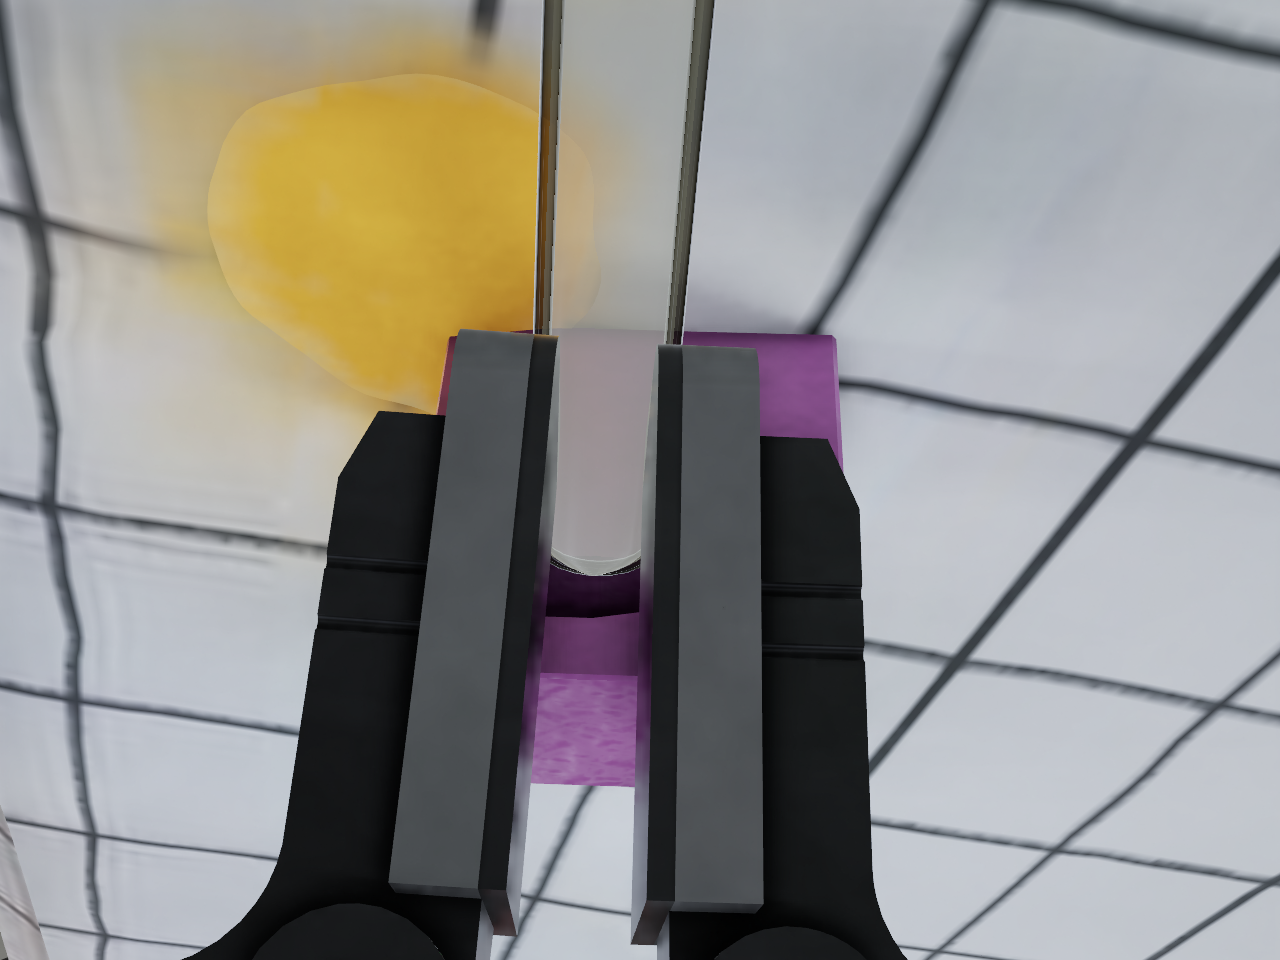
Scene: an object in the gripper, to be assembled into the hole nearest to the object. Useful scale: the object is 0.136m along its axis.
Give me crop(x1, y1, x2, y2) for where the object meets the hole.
crop(360, 230, 850, 720)
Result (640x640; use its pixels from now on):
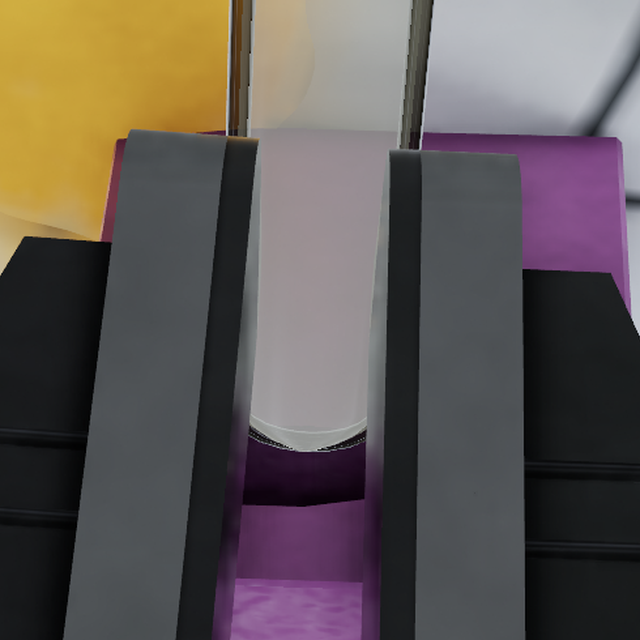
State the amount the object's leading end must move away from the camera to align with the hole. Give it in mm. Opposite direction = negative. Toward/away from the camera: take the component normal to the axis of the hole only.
0.6
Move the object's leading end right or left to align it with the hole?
left
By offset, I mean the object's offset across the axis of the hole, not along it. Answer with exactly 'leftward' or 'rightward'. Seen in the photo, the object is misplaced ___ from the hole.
rightward
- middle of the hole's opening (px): (274, 464)
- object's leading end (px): (304, 448)
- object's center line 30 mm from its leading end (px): (325, 129)
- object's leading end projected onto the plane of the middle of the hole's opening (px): (305, 470)
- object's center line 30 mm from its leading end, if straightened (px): (287, 129)
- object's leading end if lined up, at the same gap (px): (273, 443)
